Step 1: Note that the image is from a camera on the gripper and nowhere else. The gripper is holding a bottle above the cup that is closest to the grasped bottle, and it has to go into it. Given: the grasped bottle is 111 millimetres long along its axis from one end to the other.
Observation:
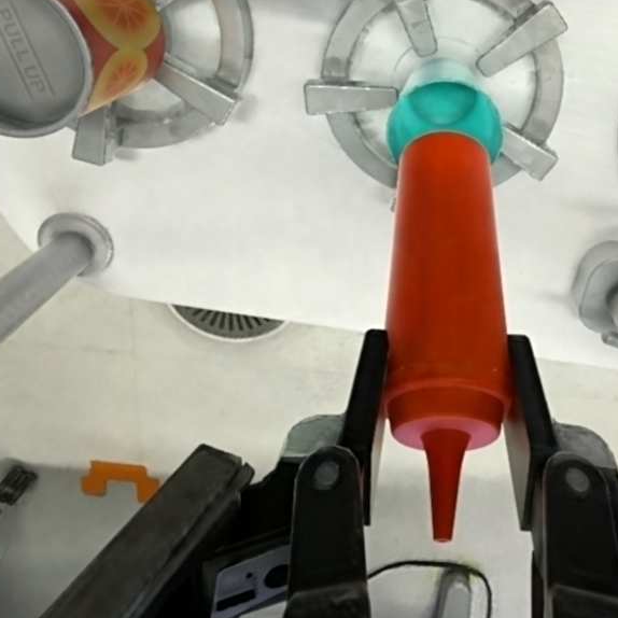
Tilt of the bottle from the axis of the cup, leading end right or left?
Right

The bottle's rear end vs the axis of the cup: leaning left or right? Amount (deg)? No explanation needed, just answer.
Left, 1.8°

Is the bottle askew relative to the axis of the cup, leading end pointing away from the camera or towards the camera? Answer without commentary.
Towards

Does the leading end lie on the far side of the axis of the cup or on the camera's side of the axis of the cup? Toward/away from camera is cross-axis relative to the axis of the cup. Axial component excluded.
Far side

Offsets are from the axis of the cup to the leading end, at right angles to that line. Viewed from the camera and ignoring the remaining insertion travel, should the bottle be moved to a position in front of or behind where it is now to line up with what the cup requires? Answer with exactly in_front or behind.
in_front
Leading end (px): (444, 163)
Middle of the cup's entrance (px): (444, 135)
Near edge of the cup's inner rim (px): (441, 81)
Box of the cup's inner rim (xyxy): [388, 81, 500, 186]
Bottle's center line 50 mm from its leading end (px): (445, 281)
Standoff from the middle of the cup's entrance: 0.0125 m
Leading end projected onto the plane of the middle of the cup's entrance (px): (444, 151)
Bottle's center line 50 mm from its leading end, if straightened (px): (448, 234)
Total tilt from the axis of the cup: 22.1°
